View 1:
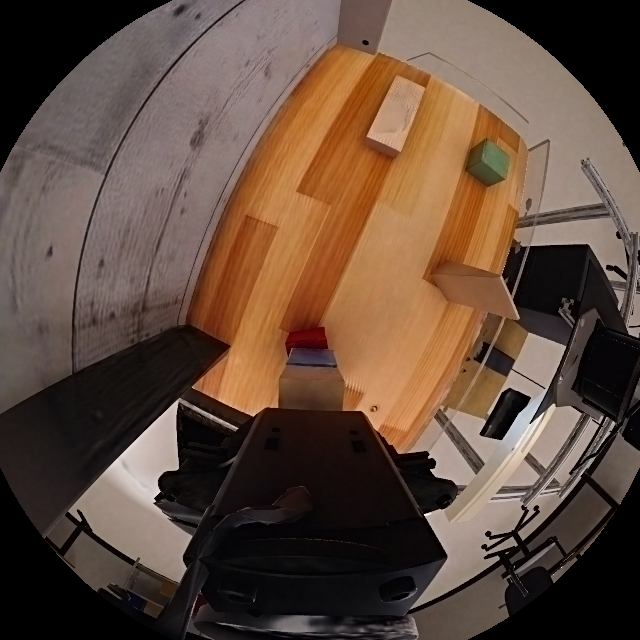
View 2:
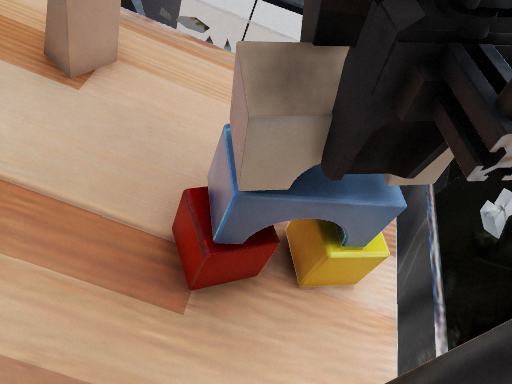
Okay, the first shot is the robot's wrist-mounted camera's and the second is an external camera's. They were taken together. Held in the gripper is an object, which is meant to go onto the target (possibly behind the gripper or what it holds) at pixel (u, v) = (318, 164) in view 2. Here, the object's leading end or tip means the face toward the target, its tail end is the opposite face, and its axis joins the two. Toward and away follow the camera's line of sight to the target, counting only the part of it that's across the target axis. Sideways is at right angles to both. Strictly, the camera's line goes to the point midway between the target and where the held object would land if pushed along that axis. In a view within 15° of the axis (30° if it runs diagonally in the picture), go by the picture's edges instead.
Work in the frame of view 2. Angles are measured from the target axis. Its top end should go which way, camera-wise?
Away from the camera.

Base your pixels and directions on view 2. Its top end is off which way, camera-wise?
Toward the camera.

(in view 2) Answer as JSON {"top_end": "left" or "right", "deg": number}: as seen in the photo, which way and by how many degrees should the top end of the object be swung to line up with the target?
{"top_end": "right", "deg": 9}

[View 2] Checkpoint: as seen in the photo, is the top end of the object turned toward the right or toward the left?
left
